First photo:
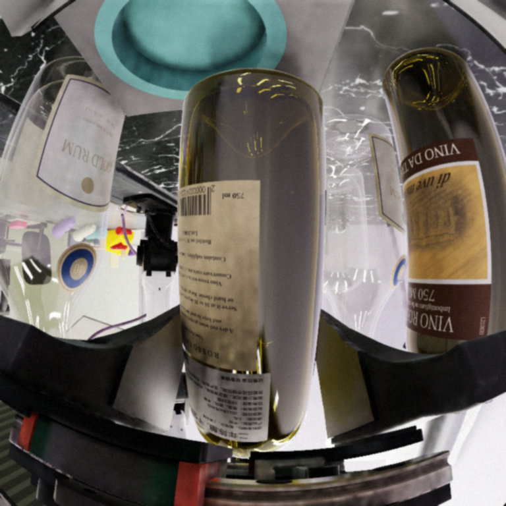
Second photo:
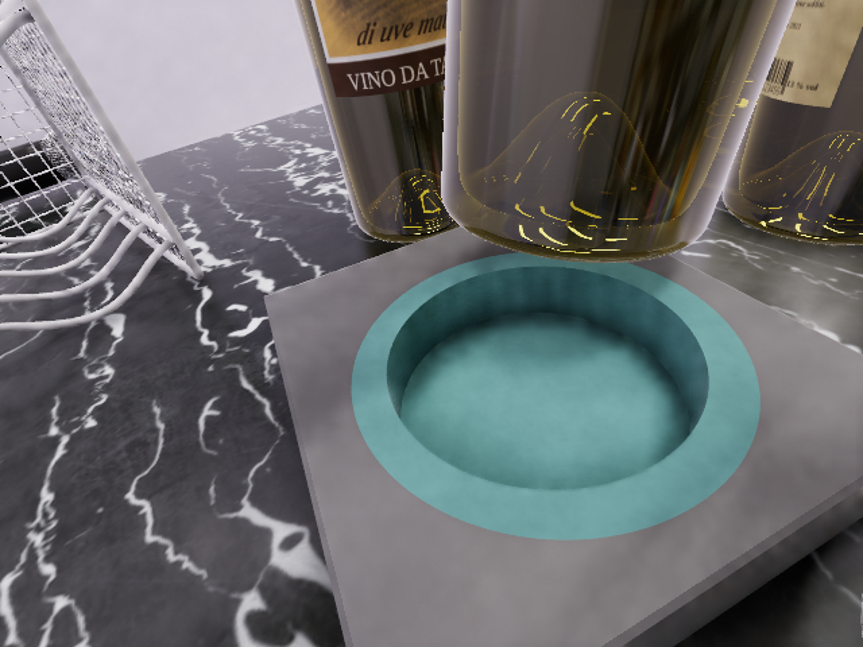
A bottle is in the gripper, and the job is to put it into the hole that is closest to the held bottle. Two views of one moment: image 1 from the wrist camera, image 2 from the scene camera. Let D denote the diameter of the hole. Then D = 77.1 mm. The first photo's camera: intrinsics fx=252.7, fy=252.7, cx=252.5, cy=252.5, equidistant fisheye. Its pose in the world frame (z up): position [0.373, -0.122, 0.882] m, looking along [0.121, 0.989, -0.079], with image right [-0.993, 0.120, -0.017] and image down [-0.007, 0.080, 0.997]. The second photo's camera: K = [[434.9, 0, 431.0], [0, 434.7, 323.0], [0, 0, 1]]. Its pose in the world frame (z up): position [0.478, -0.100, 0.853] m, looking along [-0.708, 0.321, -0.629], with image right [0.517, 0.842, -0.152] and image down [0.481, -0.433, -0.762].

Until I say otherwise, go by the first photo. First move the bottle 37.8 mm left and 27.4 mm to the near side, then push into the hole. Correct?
No. Swing the bottle's rear end 10.4° to the near side, pivoting on its leading end. Then make that move, and push it straight in.
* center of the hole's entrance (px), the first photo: x=187, y=44
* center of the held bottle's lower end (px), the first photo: x=253, y=102
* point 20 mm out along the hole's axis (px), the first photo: x=180, y=70
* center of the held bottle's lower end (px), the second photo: x=564, y=212
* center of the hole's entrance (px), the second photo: x=534, y=349
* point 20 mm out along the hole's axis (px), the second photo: x=534, y=285
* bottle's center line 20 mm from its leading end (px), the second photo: x=577, y=144
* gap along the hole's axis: 14.5 mm
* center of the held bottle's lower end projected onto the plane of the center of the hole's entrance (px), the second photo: x=562, y=253
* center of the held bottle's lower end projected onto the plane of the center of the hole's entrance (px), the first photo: x=253, y=84
